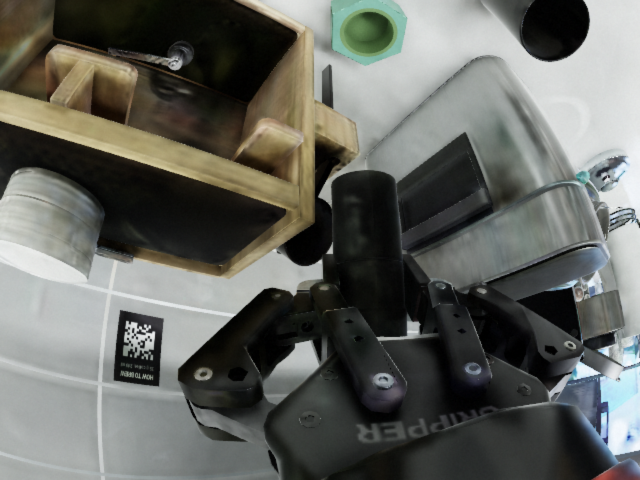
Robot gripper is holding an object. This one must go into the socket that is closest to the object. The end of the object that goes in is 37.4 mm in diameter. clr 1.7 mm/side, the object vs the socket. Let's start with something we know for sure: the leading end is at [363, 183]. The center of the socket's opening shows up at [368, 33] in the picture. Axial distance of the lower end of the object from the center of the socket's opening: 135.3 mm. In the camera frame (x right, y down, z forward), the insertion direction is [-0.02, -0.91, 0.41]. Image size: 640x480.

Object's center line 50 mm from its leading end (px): [368, 270]
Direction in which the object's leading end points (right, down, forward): [-0.02, -0.97, 0.23]
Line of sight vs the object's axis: 67°
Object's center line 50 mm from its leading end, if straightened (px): [371, 266]
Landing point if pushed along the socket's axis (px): [346, 59]
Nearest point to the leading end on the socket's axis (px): [402, 153]
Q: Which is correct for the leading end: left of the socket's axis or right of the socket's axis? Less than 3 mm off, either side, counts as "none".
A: Left
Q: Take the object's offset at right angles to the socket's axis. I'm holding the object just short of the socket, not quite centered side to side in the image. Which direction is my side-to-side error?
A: Leftward.
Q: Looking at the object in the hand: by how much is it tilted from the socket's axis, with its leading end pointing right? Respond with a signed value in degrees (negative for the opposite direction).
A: 3
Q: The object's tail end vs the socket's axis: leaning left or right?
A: Left
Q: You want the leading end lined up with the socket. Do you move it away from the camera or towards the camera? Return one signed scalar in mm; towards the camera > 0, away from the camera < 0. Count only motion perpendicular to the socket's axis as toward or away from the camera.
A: 22.2
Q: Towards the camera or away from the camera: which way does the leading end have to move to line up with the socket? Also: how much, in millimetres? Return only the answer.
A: Towards, 22.2 mm
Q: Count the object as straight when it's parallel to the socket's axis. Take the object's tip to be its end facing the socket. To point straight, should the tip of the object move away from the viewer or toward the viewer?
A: away
